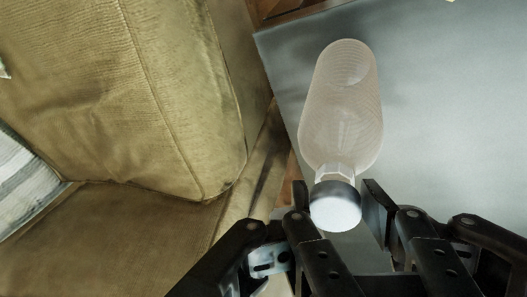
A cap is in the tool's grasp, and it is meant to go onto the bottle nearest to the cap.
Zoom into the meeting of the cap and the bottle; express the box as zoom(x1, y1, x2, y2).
zoom(270, 120, 370, 220)
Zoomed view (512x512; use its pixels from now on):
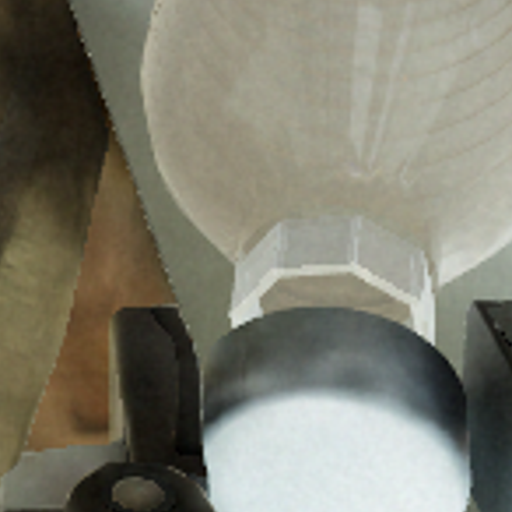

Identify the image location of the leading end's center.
[327, 402]

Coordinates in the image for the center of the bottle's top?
[330, 337]

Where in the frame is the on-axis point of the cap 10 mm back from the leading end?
[323, 469]

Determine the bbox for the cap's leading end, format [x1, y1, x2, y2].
[195, 302, 466, 492]

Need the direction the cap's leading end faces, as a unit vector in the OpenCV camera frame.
[0.22, -0.59, 0.78]

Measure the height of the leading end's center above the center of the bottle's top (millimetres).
13.4 mm

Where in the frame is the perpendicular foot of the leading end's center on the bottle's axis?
[324, 419]

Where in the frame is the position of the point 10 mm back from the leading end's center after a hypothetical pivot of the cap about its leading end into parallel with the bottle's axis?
[322, 470]

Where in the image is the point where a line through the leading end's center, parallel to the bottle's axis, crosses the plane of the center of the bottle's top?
[333, 320]

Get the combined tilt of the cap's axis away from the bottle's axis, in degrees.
1 degree
